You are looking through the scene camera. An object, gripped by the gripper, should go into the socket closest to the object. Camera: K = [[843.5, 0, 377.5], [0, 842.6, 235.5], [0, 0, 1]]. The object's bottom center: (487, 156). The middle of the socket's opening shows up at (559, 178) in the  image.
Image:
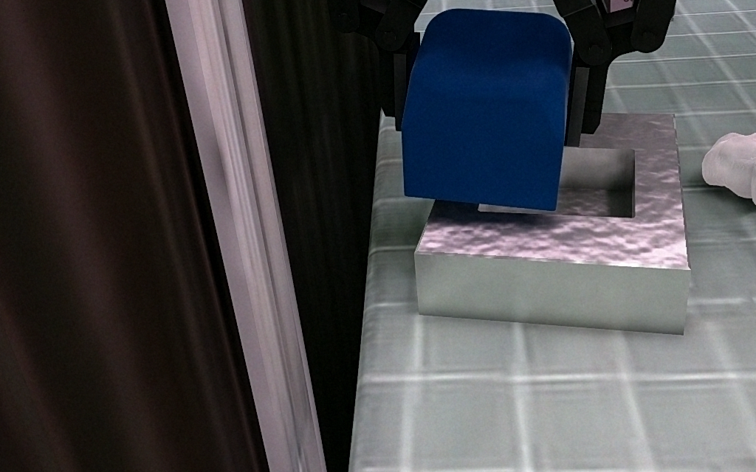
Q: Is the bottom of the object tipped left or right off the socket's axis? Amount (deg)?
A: 4° left
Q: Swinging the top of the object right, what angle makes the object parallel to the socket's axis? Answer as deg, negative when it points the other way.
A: -4
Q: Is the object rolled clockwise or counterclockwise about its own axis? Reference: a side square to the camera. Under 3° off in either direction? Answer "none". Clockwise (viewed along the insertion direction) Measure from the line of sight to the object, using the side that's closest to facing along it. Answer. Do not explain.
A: clockwise
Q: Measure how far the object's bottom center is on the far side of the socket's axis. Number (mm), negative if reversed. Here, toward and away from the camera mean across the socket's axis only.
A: -11.3
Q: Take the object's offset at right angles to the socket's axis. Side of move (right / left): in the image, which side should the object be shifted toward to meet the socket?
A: Right
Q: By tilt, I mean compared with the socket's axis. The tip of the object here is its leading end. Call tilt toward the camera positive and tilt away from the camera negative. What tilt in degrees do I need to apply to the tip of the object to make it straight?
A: +12°
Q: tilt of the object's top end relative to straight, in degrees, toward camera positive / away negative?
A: +12°
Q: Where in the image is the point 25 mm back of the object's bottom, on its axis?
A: (489, 110)
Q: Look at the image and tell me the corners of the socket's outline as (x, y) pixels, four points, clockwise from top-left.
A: (497, 146), (634, 149), (635, 218), (477, 211)
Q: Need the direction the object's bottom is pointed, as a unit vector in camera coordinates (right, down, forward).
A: [0.06, 0.72, 0.69]
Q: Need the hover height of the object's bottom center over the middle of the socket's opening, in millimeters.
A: 17.4
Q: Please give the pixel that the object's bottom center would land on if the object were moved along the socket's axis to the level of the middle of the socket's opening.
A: (488, 191)
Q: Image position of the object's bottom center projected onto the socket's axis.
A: (560, 144)
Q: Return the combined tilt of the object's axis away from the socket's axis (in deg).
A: 13
